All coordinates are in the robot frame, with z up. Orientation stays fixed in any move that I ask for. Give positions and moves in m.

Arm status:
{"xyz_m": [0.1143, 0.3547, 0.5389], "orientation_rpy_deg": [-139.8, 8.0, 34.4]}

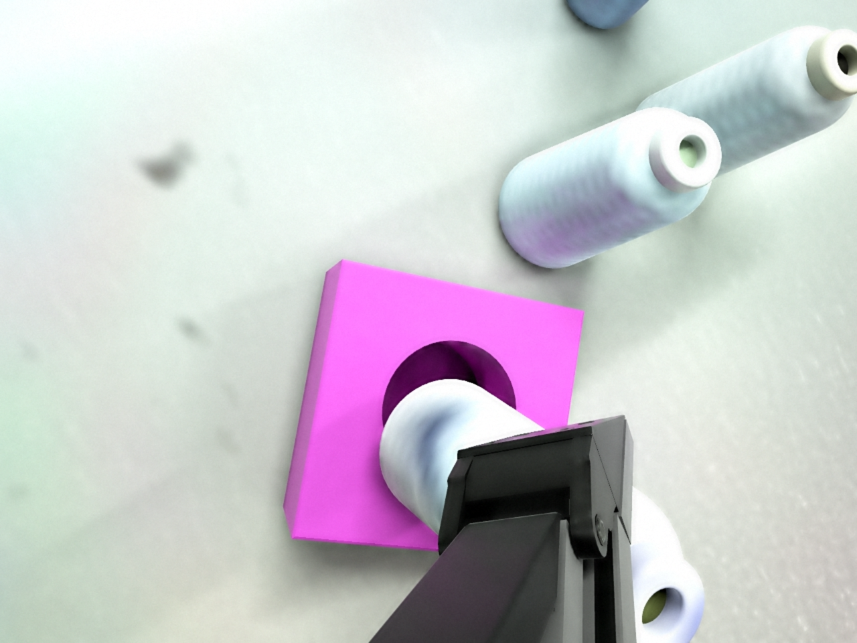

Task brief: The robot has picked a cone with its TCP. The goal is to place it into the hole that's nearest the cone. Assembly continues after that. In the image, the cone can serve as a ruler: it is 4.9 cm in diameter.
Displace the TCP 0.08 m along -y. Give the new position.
[0.1143, 0.2747, 0.5389]
